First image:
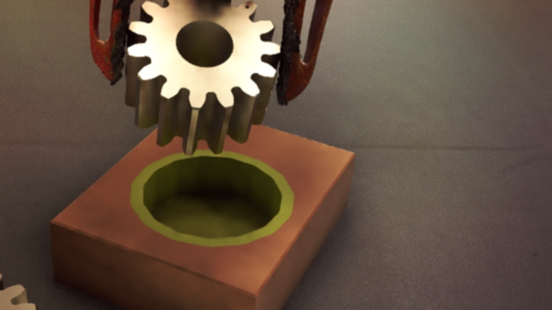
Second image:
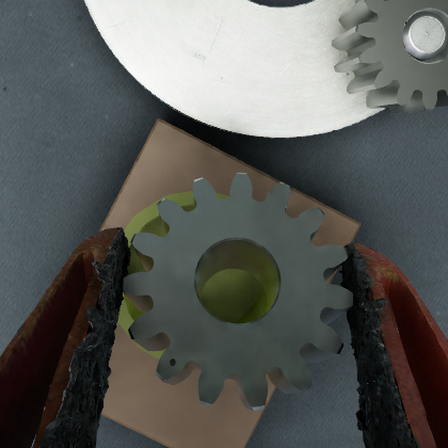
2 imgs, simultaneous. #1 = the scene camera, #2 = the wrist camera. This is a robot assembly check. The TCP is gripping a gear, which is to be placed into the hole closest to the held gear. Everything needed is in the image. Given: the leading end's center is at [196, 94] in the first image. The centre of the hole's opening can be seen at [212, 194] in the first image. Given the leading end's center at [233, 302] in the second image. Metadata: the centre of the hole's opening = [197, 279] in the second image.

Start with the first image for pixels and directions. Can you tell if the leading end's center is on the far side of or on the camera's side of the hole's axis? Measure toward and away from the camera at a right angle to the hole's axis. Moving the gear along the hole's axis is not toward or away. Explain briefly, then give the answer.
The first image: leading end at [196, 94], hole at [212, 194]
The second image: leading end at [233, 302], hole at [197, 279]
Let g be the gap along the axis, d the offset away from the first image's camera, and s the offset to the right in the first image
s ≈ -6.5 mm
In the first image it looks 29.3 mm out along the axis: 0.81 g + 0.59 d + 0.01 s = 29.3
In the second image it looks 5.9 mm out along the axis: 0.28 g + 0.95 d - 0.13 s = 5.9
Solving: g = 41.2 mm, d = -6.8 mm
=> Camera's side
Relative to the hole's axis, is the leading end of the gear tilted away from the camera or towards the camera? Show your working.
If it were straight, the gear would be seen about 61° from end-on
It's seen about 33° from end-on
Its tail end leans 61 - 33 = 28° towards the camera, so its leading end points away from the camera
=> Away
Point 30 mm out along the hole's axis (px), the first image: [217, 116]
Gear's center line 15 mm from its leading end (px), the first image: [201, 65]
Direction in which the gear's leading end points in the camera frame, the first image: [-0.17, 0.48, 0.86]
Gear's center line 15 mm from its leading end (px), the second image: [235, 290]
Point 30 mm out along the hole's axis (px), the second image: [201, 314]
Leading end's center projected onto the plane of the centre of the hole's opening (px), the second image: [220, 258]
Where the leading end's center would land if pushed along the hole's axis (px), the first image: [191, 205]
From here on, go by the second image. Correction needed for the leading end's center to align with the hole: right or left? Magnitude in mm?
7.8 mm left
